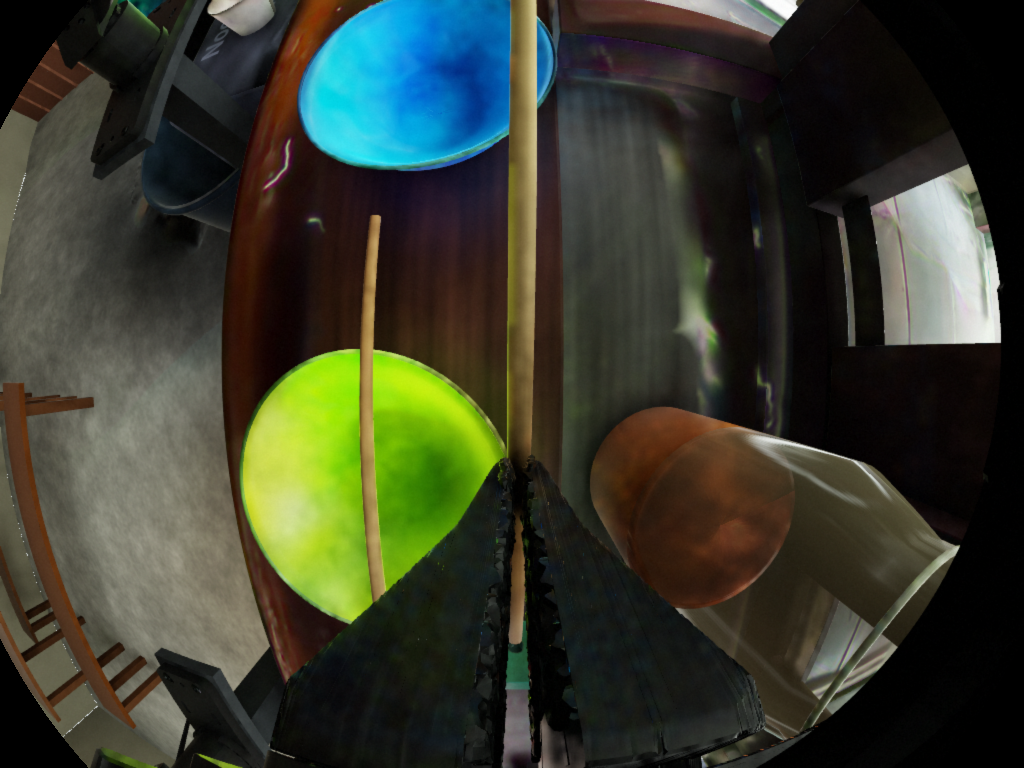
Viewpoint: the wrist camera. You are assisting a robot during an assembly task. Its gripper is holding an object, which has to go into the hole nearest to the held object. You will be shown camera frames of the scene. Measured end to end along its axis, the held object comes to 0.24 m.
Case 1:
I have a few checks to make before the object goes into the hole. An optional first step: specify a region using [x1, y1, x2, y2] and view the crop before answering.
[470, 600, 570, 700]
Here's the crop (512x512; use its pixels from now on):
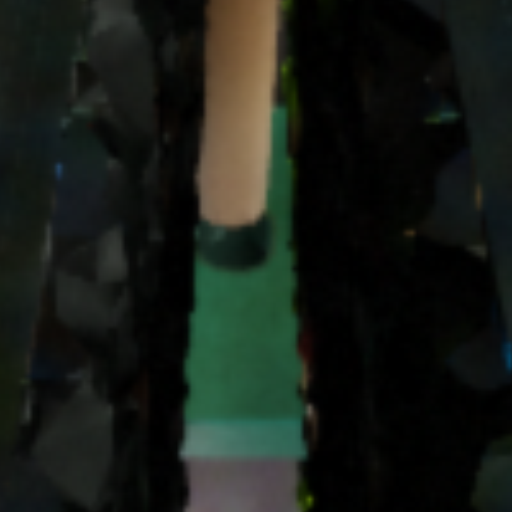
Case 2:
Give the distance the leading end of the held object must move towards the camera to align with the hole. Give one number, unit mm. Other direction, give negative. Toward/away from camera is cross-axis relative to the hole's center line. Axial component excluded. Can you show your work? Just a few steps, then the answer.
Leading end at (230, 194), hole at (234, 236)
Gap along the axis ≈ 21.1 mm
Pushed straight in, it lands at (229, 270)
Its miss has a component of 34.3 px closer to the camera
Scale that way ≈ 8.85 px/mm
Offset = 34.3 / 8.85 = 3.9 mm
Final answer: -3.9
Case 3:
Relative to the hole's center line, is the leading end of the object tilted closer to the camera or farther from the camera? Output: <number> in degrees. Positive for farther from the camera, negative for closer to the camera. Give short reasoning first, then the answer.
If it were straight, the object would be seen about 22° from end-on
It's seen about 22° from end-on
Its rear end leans 22 - 22 = 0°
Final answer: 0
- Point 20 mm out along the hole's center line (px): (236, 162)
